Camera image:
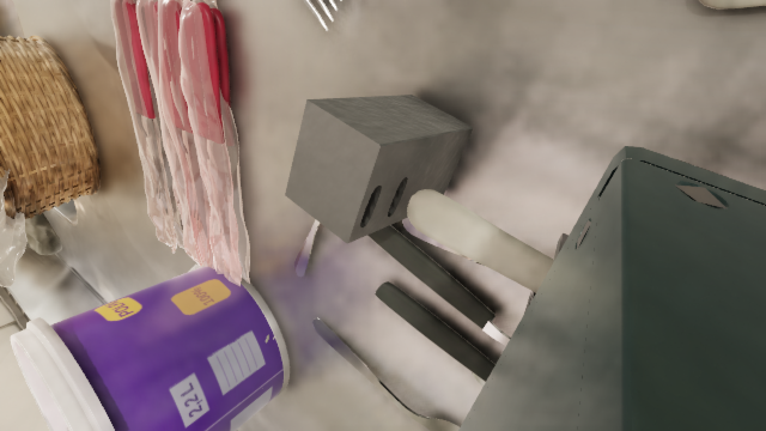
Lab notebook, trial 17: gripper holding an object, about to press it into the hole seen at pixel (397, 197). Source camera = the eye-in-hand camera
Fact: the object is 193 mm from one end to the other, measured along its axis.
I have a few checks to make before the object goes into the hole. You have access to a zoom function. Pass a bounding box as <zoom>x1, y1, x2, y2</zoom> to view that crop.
<zoom>300, 80, 570, 350</zoom>
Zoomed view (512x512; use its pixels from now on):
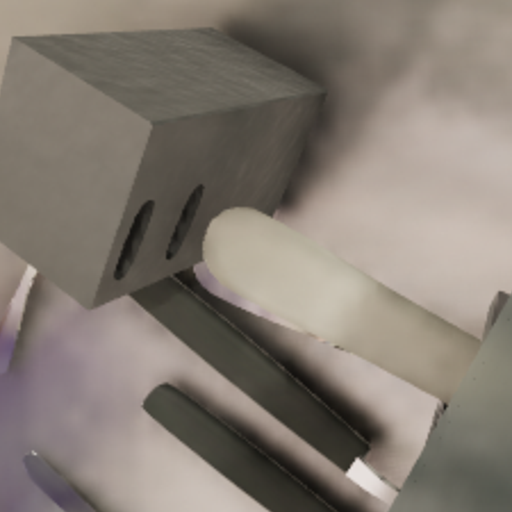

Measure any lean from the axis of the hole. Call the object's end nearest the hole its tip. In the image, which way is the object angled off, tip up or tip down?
Tip down

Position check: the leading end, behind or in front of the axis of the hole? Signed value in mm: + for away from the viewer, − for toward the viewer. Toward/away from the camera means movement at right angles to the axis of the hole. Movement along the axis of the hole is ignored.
-7

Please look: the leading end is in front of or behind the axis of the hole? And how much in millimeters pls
In front, 7 mm

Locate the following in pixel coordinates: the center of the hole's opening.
(184, 223)

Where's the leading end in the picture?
(207, 230)

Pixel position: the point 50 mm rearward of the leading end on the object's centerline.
(417, 347)

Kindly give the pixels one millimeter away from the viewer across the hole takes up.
1.8

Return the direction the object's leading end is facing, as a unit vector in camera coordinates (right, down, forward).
[-0.79, -0.47, 0.40]

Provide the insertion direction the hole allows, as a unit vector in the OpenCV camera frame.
[-0.74, -0.53, 0.42]

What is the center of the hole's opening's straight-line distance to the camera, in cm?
19.2 cm

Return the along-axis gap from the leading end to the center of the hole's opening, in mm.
9 mm

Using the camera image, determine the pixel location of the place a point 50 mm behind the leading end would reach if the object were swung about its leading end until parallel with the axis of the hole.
(405, 363)

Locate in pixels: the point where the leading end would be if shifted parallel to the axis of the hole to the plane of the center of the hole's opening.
(176, 210)

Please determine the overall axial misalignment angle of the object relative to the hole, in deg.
5°
